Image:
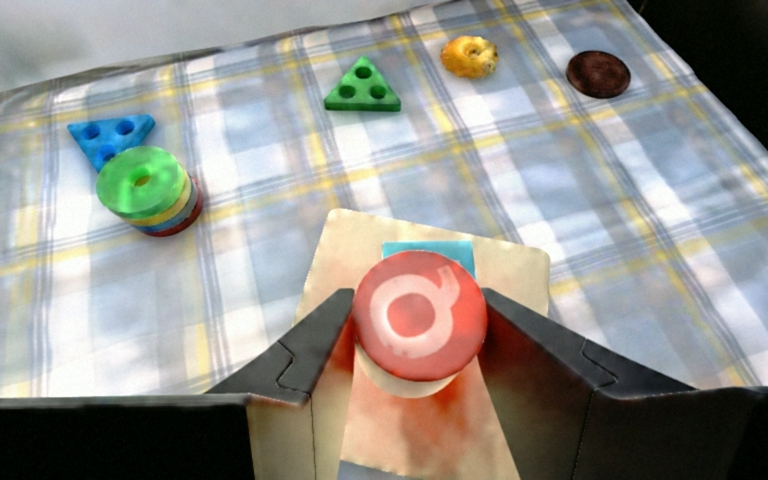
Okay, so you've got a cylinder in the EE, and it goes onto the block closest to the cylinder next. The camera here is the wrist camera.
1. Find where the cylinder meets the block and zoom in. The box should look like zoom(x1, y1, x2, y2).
zoom(160, 40, 600, 480)
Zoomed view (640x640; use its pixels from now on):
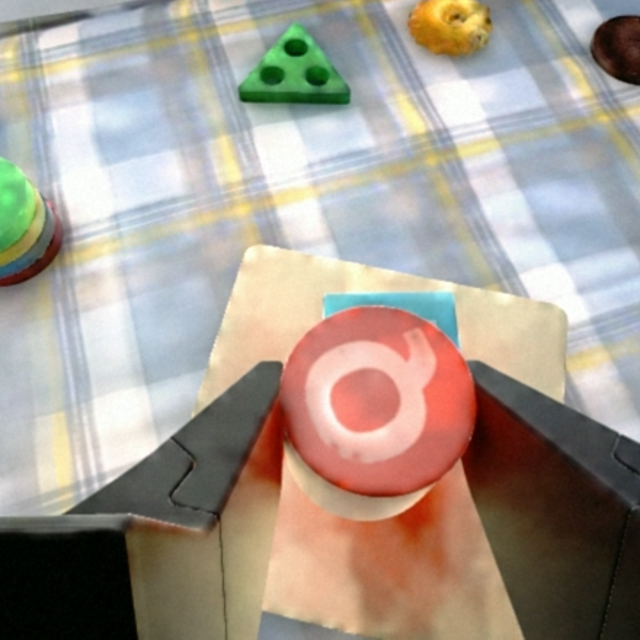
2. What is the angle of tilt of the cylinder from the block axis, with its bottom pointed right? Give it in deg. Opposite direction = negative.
-1
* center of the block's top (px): (393, 352)
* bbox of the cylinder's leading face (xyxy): [283, 363, 441, 521]
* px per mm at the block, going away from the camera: 4.4
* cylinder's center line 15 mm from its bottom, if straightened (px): (368, 417)
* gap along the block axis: 2.8 mm
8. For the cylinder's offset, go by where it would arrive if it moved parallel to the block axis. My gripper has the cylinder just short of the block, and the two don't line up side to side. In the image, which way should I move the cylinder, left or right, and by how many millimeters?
Right, 1.1 mm
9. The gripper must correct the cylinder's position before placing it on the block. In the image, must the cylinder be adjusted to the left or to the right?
To the right
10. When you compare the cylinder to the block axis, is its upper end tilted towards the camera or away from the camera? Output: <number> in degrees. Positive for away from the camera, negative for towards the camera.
0
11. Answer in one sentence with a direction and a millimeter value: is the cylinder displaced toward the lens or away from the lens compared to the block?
It is displaced 20.0 mm toward the lens.
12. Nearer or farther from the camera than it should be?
nearer
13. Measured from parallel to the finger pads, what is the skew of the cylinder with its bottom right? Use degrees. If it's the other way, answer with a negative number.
0
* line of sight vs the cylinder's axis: 15°
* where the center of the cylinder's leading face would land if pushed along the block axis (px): (361, 441)
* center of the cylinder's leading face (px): (362, 438)
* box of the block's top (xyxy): [322, 289, 471, 423]
